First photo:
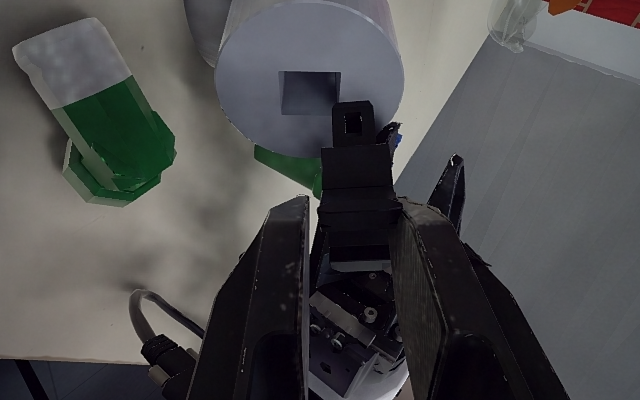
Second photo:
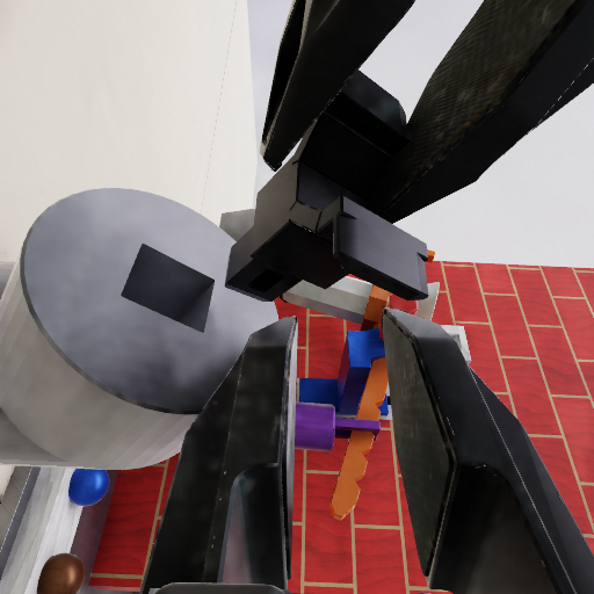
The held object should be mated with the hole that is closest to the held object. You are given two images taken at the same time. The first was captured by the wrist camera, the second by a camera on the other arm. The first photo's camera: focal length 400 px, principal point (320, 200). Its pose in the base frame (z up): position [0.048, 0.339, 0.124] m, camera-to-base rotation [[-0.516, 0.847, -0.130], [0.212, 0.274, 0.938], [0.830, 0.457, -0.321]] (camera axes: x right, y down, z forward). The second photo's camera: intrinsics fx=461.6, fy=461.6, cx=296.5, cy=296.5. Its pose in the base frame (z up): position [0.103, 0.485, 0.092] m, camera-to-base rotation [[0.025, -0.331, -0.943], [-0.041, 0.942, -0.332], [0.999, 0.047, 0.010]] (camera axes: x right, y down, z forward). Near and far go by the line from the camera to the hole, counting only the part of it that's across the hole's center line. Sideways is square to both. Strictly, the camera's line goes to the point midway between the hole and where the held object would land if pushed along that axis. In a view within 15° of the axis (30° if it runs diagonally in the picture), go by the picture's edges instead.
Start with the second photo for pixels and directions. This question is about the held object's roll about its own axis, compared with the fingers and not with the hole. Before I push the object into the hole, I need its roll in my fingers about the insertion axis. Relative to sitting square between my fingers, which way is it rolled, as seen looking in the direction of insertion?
Counterclockwise
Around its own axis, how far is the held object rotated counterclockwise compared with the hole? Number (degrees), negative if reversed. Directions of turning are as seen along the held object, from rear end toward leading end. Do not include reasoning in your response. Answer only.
7
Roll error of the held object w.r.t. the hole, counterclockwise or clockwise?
Counterclockwise
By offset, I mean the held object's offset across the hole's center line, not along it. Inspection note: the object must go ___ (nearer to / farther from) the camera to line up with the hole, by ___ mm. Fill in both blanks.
Nearer to, 6.6 mm
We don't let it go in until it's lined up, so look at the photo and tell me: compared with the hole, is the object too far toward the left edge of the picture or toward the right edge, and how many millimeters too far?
Toward the right edge, 11.5 mm
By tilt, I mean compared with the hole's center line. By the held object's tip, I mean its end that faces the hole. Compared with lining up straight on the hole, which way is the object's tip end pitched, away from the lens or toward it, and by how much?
Away from the lens, 11°
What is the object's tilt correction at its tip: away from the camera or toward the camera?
The tip needs 11° toward the camera.
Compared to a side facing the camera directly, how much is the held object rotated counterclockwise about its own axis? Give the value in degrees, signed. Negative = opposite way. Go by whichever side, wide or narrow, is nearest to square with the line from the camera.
35
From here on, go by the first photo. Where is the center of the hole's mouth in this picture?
(309, 94)
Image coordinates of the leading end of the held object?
(352, 109)
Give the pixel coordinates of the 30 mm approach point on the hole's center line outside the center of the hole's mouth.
(308, 163)
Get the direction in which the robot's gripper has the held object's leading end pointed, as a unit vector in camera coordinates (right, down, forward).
[-0.01, -0.90, 0.44]
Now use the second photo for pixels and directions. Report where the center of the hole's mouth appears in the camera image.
(172, 287)
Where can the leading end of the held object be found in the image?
(245, 279)
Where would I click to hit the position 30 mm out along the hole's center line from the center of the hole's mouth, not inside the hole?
(241, 197)
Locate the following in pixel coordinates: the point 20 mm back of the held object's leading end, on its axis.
(296, 237)
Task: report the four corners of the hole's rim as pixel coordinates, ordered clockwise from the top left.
(142, 242), (215, 279), (203, 333), (120, 295)
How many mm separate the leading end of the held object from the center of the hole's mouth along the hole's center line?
10.0 mm
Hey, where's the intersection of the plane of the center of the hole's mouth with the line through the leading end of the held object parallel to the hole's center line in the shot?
(223, 303)
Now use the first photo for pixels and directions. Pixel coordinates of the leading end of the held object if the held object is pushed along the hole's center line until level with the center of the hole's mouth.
(350, 88)
